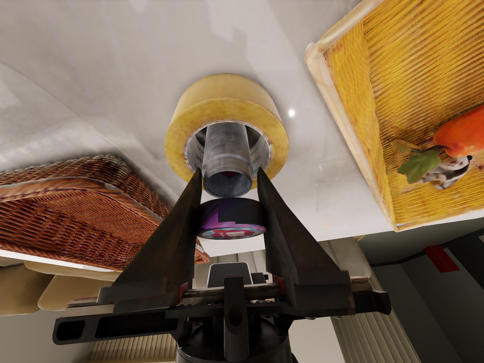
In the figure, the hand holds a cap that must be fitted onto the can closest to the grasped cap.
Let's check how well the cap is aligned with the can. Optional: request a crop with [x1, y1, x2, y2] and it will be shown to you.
[160, 150, 280, 270]
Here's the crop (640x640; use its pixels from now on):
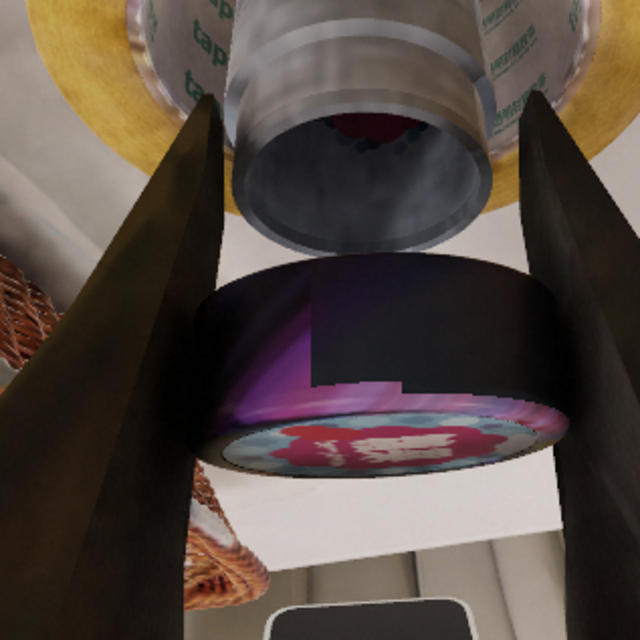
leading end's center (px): (378, 320)
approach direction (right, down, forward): [-0.08, -0.78, 0.62]
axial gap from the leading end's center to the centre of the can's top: 21.7 mm
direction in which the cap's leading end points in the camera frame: [-0.06, -0.87, 0.48]
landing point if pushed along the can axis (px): (374, 195)
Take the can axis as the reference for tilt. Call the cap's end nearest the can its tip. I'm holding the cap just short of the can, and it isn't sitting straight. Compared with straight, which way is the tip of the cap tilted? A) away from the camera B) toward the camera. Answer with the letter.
B
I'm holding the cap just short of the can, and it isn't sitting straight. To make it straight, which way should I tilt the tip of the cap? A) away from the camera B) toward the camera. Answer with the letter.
A
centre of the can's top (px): (363, 191)
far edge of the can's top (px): (366, 261)
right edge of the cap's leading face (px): (553, 313)
